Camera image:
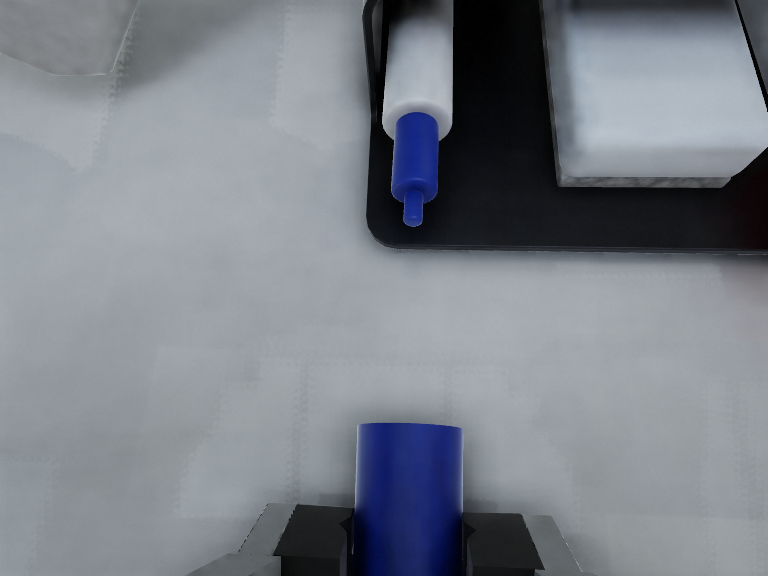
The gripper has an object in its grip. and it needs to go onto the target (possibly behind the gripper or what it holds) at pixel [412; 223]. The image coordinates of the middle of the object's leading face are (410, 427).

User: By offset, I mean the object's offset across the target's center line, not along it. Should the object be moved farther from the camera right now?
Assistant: Yes

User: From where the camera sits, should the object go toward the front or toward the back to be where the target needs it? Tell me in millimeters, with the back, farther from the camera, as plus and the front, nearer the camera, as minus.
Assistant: +8.0 mm
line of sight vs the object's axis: 86 degrees
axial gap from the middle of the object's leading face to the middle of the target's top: 46.0 mm
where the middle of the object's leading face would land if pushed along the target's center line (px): (414, 205)
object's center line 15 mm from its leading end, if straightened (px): (407, 519)
